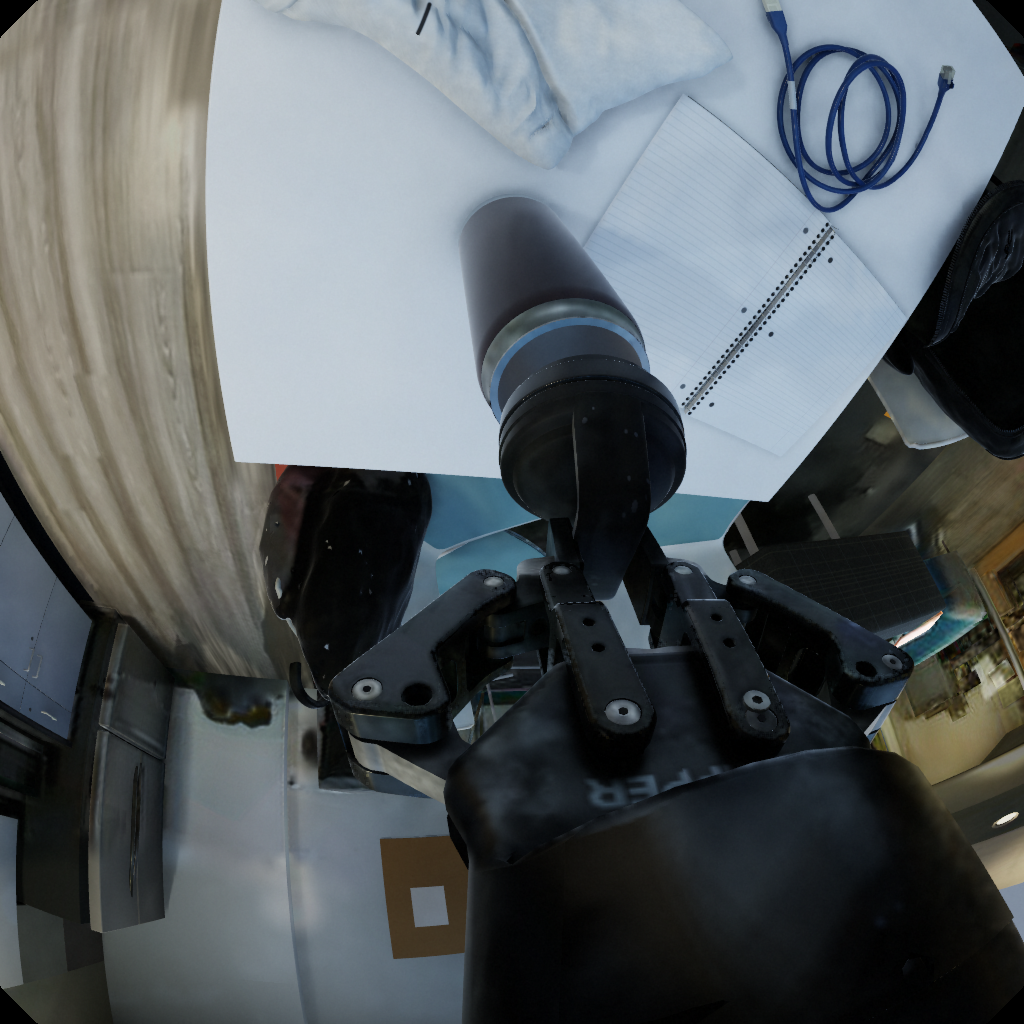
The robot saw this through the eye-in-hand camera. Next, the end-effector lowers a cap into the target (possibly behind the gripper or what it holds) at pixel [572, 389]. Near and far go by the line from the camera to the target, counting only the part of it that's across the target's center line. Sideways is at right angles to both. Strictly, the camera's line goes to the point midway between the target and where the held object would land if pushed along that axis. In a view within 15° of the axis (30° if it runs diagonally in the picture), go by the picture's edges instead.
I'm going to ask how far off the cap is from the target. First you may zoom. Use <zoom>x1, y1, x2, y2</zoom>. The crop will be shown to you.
<zoom>380, 250, 790, 660</zoom>
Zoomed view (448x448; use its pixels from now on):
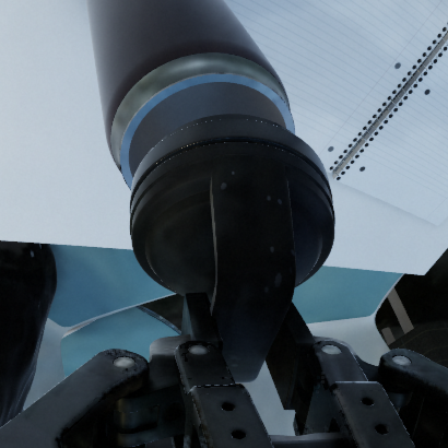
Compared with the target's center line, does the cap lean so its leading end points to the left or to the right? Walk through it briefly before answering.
Leading end at (229, 184)
50 mm back along its center line: (236, 286)
If it were straight, that would be at (265, 280)
The difference has a component of 29.5 px to the left
At about 2.94 px/mm, that's 29.5 / 2.94 = 10.0 mm
Its rear end leans asin(10.0 / 50) = 12° that way, so its leading end points to the right
So: right
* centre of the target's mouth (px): (210, 152)
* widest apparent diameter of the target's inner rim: 162 px
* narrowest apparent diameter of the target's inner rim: 124 px
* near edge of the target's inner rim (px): (183, 87)
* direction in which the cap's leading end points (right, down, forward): [0.06, -0.81, 0.58]
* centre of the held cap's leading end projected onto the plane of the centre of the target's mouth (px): (216, 151)
